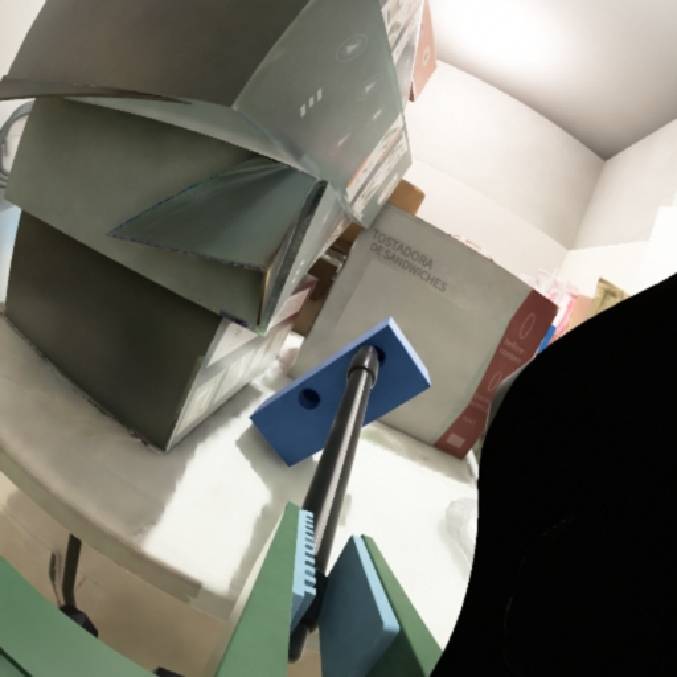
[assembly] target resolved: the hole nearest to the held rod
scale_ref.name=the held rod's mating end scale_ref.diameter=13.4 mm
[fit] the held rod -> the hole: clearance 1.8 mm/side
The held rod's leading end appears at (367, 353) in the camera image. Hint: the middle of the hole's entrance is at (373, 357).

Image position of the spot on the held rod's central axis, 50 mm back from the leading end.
(358, 387)

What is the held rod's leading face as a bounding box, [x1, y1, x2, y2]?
[358, 344, 377, 362]

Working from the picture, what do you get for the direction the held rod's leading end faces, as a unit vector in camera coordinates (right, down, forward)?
[0.18, -0.34, 0.92]

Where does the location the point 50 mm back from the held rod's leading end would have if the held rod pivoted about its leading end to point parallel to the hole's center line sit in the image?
(359, 376)

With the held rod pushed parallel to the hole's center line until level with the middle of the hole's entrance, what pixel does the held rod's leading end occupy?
(368, 353)

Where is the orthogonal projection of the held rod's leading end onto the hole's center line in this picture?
(373, 358)

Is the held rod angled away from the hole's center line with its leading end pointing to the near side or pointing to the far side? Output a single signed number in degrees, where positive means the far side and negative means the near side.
-7

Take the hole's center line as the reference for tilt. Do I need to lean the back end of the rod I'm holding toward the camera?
Yes.

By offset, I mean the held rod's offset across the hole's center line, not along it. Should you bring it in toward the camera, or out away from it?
Out away from it

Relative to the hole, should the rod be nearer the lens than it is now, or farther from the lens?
Farther
